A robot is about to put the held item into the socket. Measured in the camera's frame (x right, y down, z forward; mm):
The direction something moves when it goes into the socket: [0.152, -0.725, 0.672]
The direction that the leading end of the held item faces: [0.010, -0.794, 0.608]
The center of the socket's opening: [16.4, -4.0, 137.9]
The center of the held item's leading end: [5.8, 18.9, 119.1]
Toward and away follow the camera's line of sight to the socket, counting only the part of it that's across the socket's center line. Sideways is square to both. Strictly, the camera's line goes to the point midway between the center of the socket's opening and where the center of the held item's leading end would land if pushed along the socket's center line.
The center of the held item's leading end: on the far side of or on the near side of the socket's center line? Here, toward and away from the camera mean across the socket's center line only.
far side

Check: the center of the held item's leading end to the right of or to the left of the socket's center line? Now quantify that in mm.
left, 5.9 mm

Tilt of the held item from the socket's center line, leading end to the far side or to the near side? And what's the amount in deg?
near side, 5.3°

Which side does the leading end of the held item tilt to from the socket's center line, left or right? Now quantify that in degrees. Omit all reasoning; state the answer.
left, 8.2°
